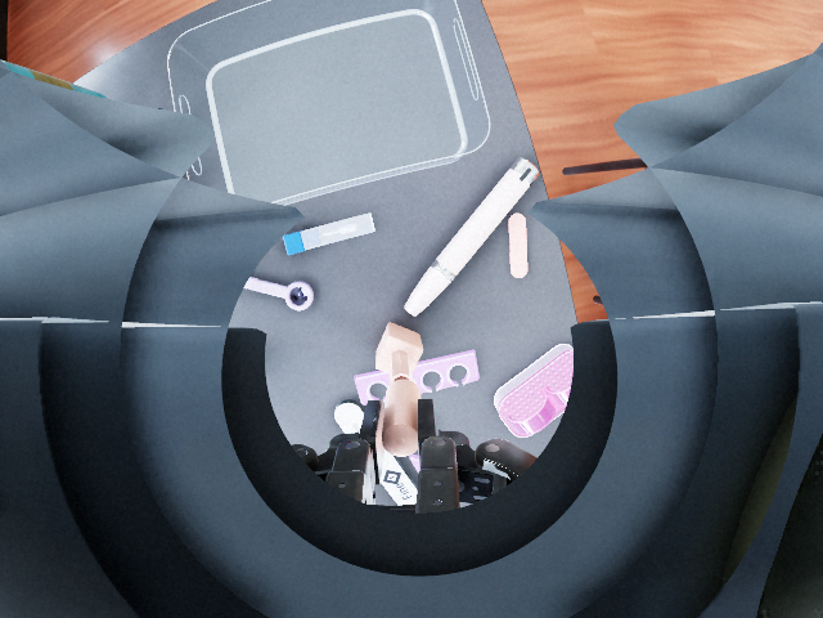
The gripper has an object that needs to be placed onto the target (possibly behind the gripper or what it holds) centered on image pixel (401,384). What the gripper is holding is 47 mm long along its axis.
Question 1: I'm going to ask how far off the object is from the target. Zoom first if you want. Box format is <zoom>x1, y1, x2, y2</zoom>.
<zoom>320, 340, 450, 470</zoom>
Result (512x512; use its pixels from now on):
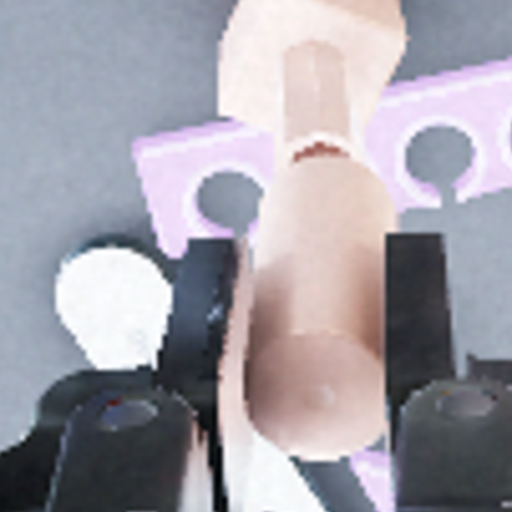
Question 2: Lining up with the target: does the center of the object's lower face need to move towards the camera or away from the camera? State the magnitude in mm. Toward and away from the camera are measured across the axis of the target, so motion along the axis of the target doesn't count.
Away, 4.3 mm
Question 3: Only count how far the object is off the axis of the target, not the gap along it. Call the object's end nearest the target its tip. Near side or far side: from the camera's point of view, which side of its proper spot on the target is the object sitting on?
Near side
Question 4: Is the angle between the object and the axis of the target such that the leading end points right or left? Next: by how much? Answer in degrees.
Right, 4°
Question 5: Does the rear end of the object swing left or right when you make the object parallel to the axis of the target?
Right
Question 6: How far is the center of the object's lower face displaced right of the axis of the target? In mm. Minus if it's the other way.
0.4
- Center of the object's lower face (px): [328, 217]
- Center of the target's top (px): [320, 174]
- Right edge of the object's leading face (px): [396, 213]
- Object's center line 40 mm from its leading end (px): [319, 366]
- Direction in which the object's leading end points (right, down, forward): [0.01, -0.22, 0.97]
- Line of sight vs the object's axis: 24°
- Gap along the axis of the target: 25.1 mm
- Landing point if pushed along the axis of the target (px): [321, 147]
